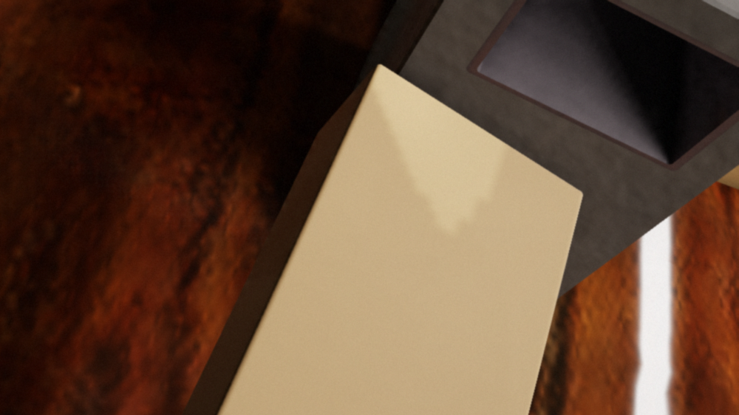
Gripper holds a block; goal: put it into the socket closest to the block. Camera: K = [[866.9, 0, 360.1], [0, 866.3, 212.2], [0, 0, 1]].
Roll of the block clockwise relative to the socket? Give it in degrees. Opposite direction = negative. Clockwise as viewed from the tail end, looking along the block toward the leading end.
7.4

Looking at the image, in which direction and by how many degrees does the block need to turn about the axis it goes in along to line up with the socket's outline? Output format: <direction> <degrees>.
counterclockwise 7.4

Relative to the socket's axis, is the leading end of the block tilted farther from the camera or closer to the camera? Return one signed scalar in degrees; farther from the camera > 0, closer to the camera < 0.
-1.0

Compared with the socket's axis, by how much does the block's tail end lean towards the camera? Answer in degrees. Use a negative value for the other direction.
-1.0

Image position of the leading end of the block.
(446, 160)

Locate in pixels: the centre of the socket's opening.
(614, 76)

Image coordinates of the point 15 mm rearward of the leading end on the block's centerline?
(402, 279)

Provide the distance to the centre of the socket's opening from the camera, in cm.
10.3 cm

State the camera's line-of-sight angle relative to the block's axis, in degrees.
52.8

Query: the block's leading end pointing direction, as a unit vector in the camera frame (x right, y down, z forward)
[0.33, -0.78, 0.53]

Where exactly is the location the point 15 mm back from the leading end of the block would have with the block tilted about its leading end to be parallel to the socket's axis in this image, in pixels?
(410, 280)

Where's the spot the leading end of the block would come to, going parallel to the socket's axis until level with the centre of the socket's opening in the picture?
(480, 47)
